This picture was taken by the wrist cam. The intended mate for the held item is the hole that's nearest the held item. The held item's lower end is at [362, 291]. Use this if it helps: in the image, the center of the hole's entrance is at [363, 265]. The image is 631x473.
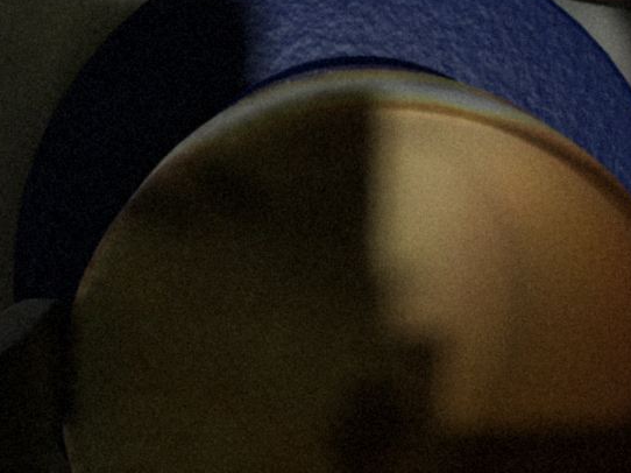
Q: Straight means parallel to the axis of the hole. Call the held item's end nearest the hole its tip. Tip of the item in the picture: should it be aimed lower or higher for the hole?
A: lower

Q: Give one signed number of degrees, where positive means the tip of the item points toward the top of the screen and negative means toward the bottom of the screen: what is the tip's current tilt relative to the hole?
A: 13.1

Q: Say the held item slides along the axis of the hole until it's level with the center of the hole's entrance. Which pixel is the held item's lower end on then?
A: [342, 279]

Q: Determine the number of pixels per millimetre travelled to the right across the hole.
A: 5.8

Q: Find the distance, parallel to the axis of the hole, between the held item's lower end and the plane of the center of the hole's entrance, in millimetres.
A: Unclear when looking along the axis: probably 5 to 22 mm. A look from the side would help.

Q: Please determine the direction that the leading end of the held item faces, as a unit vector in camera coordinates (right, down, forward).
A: [0.01, -0.17, 0.99]

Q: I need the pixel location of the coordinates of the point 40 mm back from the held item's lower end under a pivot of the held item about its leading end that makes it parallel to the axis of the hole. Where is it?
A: [430, 331]

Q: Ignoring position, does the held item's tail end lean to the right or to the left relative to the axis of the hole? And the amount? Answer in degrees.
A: Left, 7.2°

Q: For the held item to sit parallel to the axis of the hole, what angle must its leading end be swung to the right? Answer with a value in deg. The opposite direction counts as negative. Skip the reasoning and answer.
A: -7.2

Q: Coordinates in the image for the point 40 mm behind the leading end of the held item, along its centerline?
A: [381, 415]

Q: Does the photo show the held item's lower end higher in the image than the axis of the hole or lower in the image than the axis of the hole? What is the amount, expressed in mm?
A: Lower, 2 mm

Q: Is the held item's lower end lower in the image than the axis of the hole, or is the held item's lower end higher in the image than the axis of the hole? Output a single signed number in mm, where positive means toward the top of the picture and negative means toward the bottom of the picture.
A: -2
